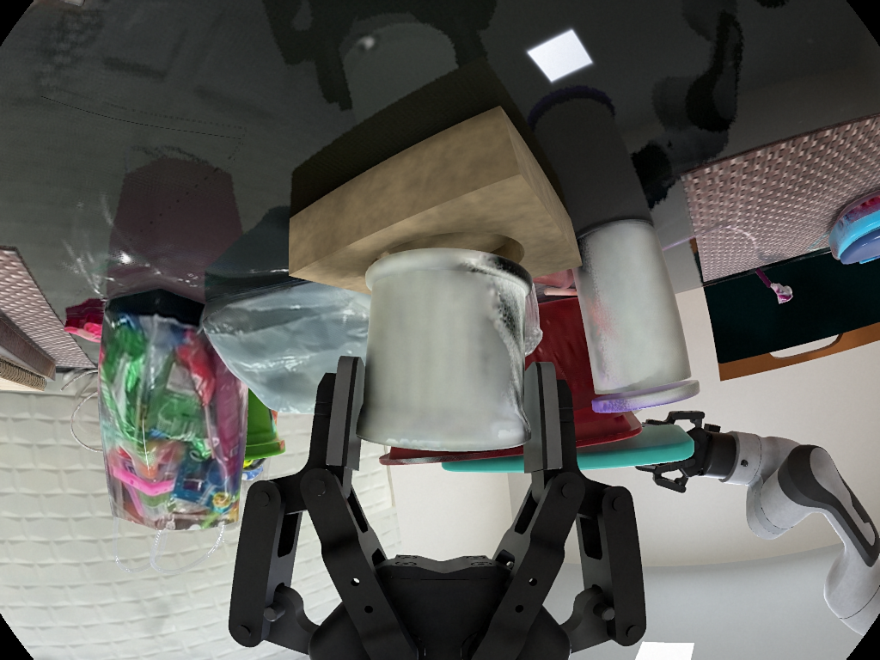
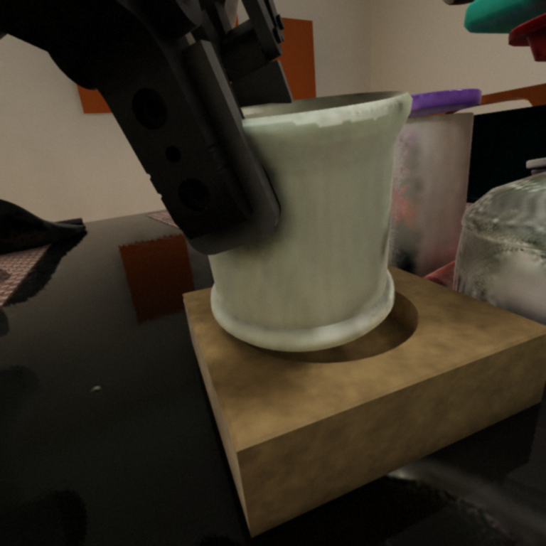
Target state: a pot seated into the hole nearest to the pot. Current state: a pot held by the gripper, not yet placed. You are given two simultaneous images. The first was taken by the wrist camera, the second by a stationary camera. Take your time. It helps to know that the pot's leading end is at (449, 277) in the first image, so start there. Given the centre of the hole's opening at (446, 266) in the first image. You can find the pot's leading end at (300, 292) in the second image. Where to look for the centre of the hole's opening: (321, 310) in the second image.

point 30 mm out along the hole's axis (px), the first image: (456, 337)
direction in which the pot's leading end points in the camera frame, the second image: [0.11, 0.86, 0.49]
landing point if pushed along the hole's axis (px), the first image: (446, 260)
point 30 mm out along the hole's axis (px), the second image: (317, 230)
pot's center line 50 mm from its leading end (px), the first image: (443, 407)
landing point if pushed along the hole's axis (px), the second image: (301, 310)
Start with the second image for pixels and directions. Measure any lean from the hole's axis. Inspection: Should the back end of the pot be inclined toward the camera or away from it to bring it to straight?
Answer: The back end should be inclined 10° away from the camera.
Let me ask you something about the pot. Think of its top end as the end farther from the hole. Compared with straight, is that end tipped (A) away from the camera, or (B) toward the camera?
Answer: B
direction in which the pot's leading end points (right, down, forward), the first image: [0.05, -0.99, 0.16]
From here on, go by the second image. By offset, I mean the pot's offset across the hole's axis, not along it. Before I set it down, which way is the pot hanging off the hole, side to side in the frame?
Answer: Left
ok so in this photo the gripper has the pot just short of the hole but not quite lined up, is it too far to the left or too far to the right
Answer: too far to the left
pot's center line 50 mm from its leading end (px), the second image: (288, 148)
